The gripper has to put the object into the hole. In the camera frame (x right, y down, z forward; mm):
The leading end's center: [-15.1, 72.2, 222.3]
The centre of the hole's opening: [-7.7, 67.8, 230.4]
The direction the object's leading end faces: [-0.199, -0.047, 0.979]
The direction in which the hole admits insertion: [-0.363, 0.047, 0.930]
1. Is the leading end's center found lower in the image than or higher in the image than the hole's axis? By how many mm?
4.8 mm lower
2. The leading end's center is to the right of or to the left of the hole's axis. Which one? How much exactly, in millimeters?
9.7 mm left
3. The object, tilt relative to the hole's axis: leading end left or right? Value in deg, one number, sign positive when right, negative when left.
9.8
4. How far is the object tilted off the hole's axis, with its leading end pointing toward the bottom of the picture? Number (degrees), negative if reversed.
-5.5
